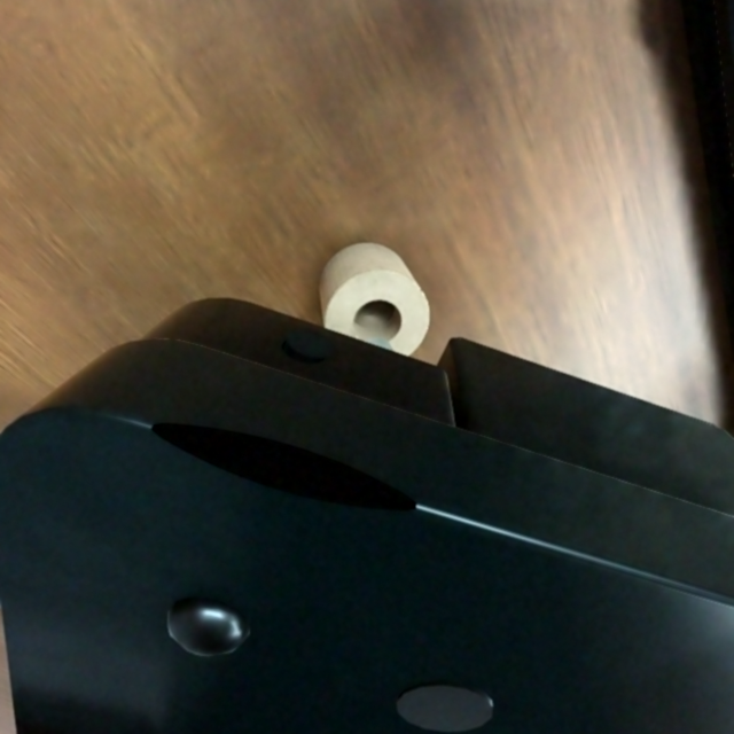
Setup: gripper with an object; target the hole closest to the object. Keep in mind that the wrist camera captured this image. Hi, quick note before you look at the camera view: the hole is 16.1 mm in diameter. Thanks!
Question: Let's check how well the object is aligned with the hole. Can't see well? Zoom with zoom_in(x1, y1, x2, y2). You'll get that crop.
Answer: zoom_in(290, 240, 450, 400)
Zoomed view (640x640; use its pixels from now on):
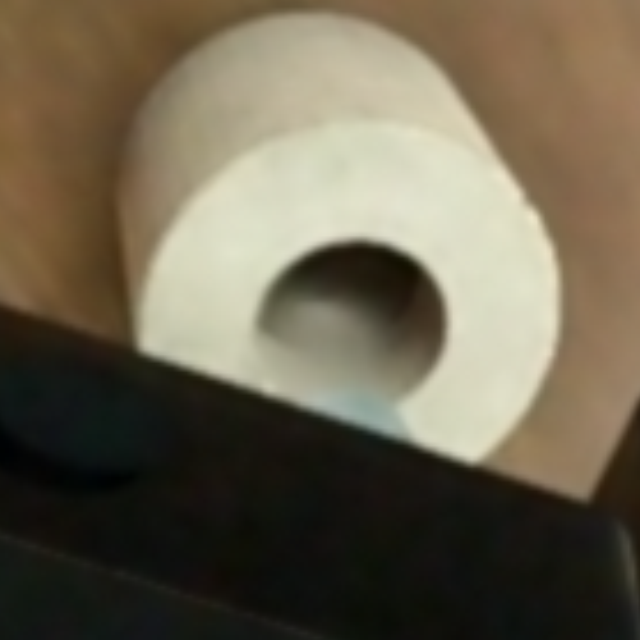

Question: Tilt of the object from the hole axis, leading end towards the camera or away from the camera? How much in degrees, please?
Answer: towards, 4 degrees

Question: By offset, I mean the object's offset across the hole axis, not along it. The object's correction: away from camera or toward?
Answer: Toward the camera.

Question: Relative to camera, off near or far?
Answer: Far
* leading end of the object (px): (334,455)
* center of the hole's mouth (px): (351,331)
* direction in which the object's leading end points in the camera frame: [-0.23, -0.53, 0.81]
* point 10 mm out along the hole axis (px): (371,386)
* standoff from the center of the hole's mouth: 7.7 mm
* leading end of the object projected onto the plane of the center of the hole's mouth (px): (320,411)
